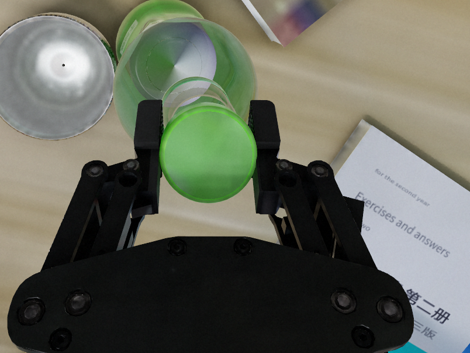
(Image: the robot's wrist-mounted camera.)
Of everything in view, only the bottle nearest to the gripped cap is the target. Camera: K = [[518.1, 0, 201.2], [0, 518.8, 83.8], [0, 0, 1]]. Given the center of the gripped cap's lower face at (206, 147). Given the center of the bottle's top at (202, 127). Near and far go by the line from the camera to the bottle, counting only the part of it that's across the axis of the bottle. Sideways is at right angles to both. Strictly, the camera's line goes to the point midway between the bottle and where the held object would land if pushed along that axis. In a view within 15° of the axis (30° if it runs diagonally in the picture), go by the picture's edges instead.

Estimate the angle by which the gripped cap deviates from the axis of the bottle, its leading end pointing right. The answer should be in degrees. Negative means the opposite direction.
1
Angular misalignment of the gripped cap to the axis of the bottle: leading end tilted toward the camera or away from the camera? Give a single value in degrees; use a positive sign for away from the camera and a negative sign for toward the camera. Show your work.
If it were straight, the gripped cap would be seen about 20° from end-on
It's seen about 7° from end-on
Its rear end leans 20 - 7 = 13° toward the camera, so its leading end points away from the camera
Answer: 13
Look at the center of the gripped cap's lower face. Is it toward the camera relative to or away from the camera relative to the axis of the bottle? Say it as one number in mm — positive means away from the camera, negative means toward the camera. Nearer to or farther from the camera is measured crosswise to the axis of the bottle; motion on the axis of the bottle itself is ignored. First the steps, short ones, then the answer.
Leading end at (206, 147), bottle at (202, 127)
Gap along the axis ≈ 5.7 mm
Pushed straight on, it lands at (204, 142)
Its miss has a component of 14.7 px away from the camera
Scale that way ≈ 2.8 px/mm
Offset = 14.7 / 2.8 = 5.2 mm
Answer: 5.2
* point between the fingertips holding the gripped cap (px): (206, 126)
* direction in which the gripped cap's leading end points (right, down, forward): [-0.01, 0.01, 1.00]
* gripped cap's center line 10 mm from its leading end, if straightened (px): (209, 157)
